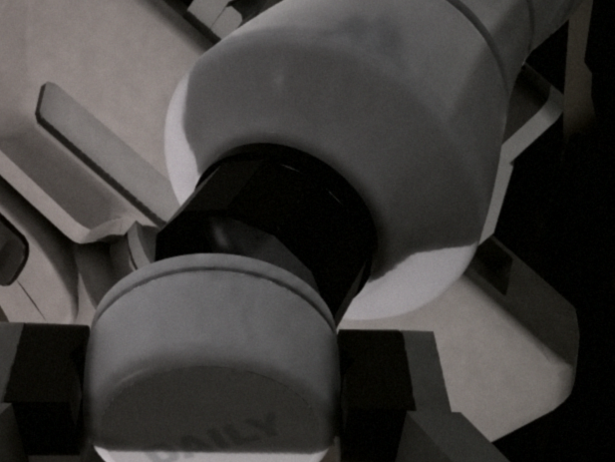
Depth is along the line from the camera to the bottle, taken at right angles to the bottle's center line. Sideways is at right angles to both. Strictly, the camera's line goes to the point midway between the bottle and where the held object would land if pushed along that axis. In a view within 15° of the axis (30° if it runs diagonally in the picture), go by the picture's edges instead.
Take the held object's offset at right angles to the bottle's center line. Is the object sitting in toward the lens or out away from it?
out

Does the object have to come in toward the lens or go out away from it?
in

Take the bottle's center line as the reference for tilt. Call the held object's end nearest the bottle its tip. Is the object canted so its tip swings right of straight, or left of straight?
Left

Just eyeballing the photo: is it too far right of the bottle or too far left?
It's too far right.

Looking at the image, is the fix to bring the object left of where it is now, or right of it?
The fix is to bring it left.

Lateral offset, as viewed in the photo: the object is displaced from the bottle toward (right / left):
Right
